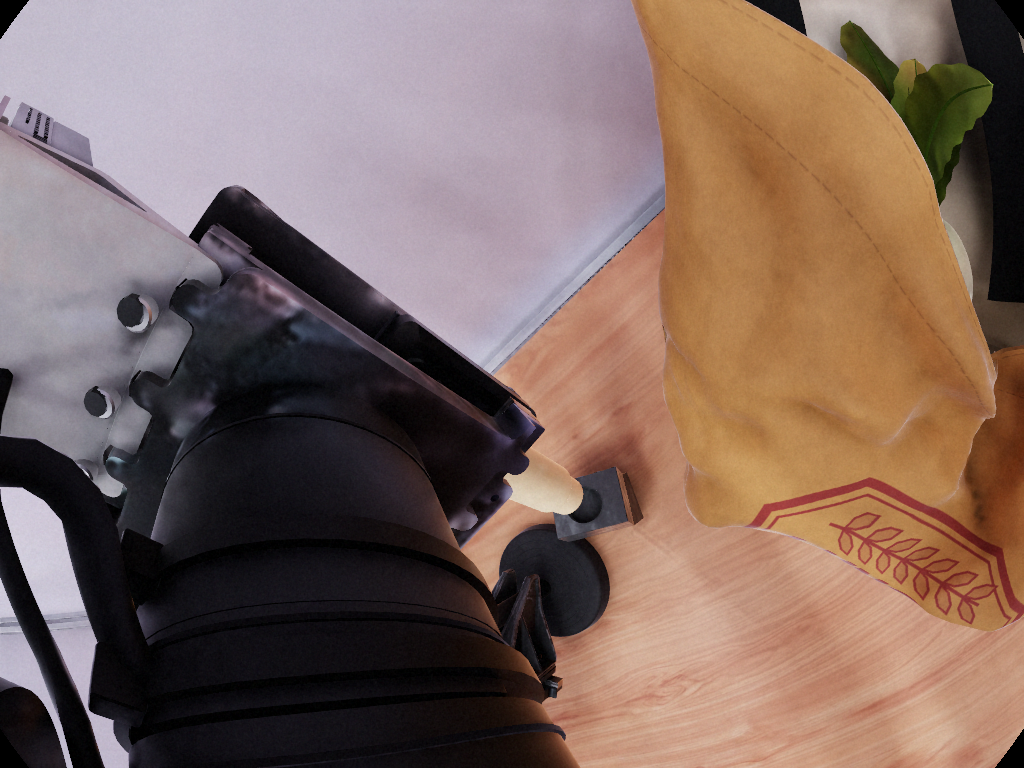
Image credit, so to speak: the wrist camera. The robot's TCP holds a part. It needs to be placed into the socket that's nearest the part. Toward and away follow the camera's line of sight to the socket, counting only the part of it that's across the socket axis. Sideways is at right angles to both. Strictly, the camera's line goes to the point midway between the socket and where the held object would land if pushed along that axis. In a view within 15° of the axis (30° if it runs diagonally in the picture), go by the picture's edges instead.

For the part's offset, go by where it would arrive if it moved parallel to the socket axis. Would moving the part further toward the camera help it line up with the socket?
Yes
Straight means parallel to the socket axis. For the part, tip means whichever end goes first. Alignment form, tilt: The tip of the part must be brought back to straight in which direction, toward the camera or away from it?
The tip must be brought back 13° away from the camera.
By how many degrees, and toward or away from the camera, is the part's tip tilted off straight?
13 degrees, toward the camera.
